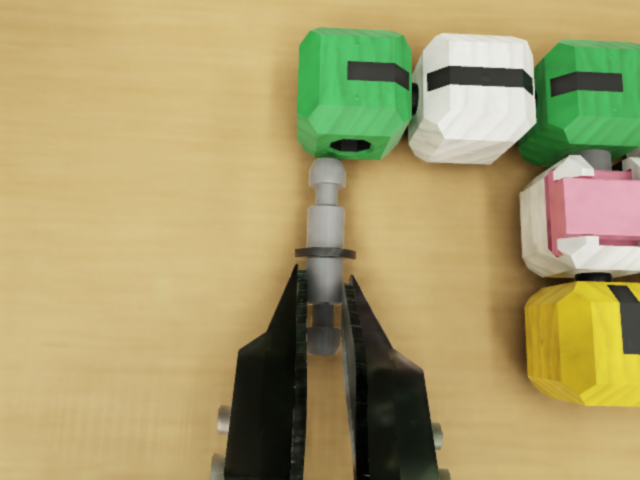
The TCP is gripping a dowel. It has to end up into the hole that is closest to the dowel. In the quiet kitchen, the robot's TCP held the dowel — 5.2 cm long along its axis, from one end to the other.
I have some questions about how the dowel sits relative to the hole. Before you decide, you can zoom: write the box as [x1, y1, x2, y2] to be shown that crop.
[250, 90, 440, 280]
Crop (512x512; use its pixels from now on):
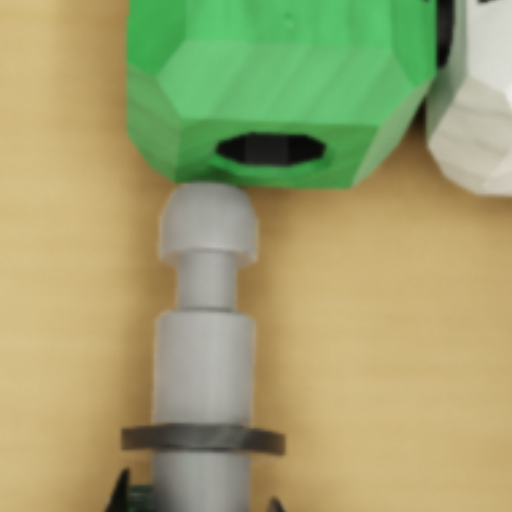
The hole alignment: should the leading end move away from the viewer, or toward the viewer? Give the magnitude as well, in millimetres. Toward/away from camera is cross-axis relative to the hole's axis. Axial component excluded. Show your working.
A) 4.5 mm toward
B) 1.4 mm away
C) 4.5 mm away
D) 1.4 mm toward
Leading end at (209, 191), hole at (270, 153)
Gap along the axis ≈ 2.6 mm
Pushed straight in, it lands at (210, 167)
Its miss has a component of 14.4 px away from the viewer
Scale that way ≈ 3.2 px/mm
Offset = 14.4 / 3.2 = 4.5 mm
Answer: A
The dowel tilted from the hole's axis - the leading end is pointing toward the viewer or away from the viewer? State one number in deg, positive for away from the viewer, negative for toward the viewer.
0
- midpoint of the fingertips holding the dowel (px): (193, 495)
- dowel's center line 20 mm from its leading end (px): (203, 385)
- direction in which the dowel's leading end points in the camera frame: [0.03, -0.99, 0.15]
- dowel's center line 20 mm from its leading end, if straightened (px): (204, 385)
